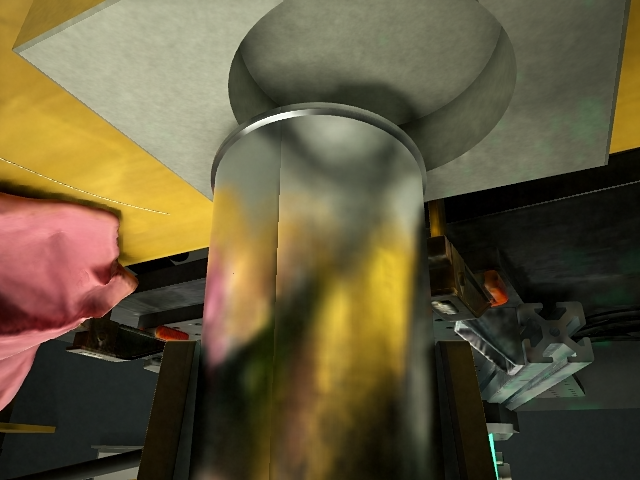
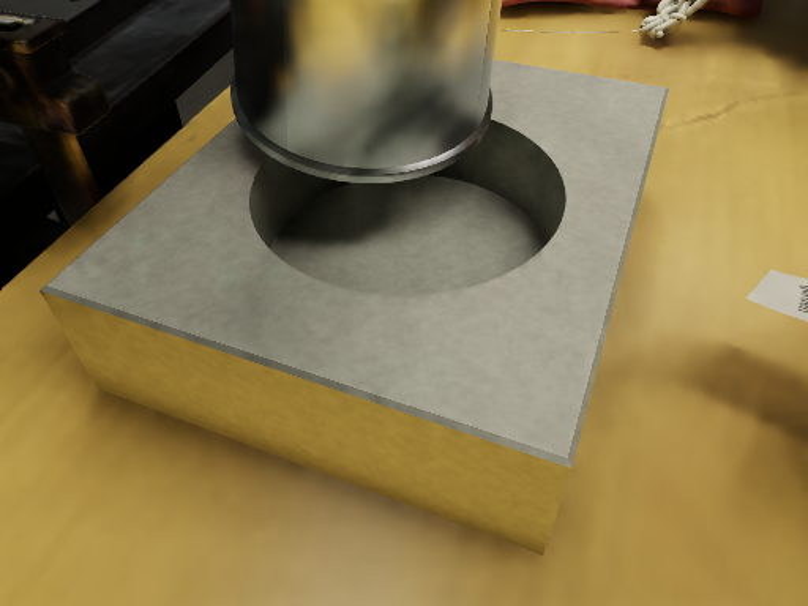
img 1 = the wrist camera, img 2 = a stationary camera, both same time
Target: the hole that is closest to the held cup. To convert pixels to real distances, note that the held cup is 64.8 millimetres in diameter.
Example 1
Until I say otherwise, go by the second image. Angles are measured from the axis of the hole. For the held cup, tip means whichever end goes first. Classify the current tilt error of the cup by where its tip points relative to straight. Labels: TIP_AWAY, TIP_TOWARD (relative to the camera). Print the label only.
TIP_AWAY

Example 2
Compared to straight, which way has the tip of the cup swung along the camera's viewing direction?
Away from the camera

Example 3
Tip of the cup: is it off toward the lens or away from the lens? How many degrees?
Away from the lens, 8°

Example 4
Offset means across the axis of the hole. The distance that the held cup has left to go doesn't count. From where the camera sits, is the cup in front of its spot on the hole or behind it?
behind

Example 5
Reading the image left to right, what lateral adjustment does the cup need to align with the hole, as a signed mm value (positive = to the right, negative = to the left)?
+9 mm

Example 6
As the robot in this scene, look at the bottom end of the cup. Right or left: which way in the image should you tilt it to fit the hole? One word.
right

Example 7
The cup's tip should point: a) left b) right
b
